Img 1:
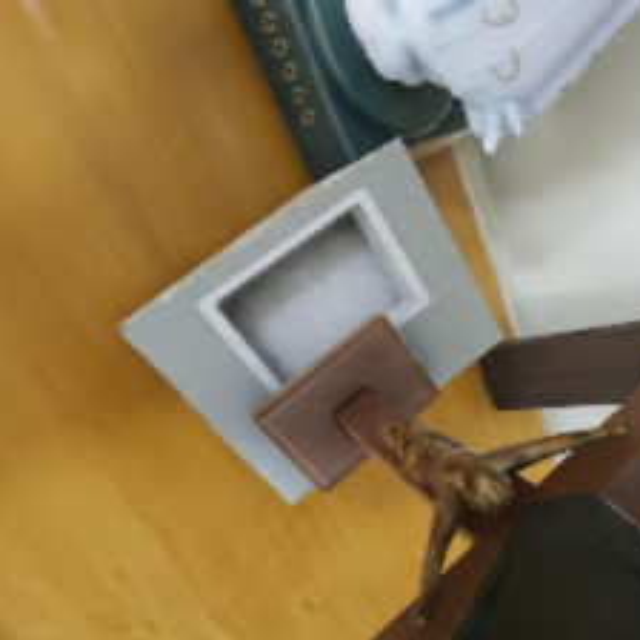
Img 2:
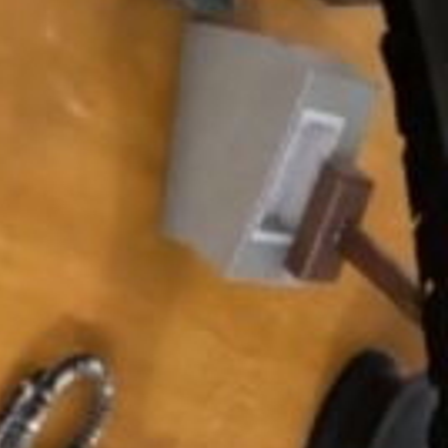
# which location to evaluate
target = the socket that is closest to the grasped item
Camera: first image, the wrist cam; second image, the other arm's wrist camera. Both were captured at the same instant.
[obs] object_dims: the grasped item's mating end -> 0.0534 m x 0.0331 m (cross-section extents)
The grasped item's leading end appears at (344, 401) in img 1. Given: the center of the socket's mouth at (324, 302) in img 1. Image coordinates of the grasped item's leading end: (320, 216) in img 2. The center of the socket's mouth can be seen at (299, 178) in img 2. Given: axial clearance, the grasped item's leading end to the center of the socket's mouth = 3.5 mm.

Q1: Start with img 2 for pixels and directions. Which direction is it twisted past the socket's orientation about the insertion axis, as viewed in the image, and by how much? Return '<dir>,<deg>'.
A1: counterclockwise,2
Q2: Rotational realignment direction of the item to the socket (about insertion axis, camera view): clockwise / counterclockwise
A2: clockwise
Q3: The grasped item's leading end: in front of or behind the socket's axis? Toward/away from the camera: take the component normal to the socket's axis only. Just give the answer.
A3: Behind
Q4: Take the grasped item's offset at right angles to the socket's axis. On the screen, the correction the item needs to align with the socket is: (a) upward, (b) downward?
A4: (a) upward
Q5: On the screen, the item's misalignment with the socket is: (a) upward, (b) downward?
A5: (b) downward
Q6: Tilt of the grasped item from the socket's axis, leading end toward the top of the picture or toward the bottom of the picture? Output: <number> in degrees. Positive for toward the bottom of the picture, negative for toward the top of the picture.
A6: 1
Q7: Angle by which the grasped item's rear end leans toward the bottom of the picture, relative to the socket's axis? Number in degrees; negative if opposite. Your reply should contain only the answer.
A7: -1
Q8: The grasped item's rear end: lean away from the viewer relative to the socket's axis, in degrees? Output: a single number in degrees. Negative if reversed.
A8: -4
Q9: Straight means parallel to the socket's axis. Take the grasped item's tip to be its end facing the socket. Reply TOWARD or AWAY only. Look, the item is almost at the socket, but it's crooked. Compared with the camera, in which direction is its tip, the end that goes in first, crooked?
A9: AWAY
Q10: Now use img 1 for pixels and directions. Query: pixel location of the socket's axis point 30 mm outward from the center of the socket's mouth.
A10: (345, 308)
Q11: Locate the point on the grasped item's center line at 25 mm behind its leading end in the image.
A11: (362, 412)
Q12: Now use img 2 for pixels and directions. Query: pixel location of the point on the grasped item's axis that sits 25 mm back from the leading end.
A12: (353, 246)
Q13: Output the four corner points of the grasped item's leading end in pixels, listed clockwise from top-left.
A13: (322, 159), (358, 166), (317, 270), (280, 266)
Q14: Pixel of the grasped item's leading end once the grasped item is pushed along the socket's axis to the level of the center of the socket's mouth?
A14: (315, 212)
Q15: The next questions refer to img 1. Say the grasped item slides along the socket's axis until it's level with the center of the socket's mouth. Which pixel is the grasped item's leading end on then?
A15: (342, 399)
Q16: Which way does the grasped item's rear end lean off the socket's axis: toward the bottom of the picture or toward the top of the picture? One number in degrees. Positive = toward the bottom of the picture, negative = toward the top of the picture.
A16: -4
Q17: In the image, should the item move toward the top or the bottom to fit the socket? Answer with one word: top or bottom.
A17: top
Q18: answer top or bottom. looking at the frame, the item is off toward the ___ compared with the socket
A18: bottom
